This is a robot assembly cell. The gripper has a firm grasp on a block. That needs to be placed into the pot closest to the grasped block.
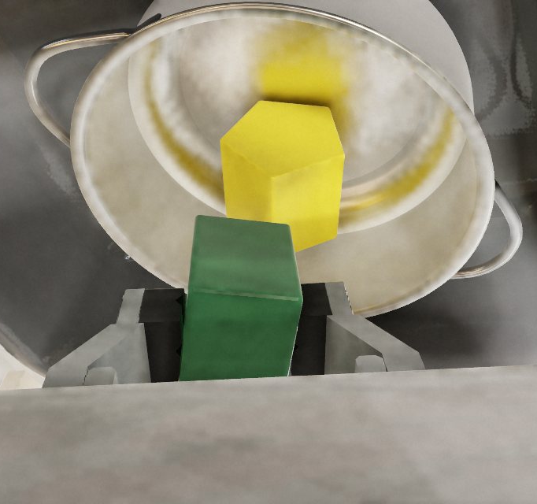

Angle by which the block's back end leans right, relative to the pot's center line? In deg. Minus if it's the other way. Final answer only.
8.4

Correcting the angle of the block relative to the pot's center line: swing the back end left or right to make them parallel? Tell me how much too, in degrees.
left, 8.4°

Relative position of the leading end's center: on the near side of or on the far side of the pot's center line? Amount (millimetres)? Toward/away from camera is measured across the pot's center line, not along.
far side, 12 mm

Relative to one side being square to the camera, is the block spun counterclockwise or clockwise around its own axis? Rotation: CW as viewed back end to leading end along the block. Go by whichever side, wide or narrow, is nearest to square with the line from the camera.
clockwise

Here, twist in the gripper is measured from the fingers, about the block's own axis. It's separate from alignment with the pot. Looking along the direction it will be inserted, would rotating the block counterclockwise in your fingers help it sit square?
Yes

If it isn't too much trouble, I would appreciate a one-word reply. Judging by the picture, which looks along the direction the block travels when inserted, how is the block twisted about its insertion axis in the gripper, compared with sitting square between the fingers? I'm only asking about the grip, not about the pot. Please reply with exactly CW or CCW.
CW

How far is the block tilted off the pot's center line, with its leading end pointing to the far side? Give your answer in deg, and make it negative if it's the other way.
22.5

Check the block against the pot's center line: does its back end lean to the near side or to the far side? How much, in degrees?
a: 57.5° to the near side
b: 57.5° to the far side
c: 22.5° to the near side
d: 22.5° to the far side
c

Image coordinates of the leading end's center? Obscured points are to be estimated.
(235, 276)

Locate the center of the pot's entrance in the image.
(275, 200)

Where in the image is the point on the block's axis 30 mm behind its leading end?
(236, 339)

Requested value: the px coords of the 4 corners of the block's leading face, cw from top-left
(195, 212), (290, 222), (271, 333), (184, 325)

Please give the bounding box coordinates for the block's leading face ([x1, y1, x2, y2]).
[184, 212, 290, 333]

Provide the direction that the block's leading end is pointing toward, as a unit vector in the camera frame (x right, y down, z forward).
[-0.07, -0.48, 0.87]

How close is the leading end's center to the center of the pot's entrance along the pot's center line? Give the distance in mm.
21 mm

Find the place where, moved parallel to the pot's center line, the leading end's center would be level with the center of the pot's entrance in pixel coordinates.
(249, 223)

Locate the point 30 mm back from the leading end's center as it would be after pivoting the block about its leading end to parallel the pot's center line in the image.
(211, 367)

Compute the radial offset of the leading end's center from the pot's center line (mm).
14 mm
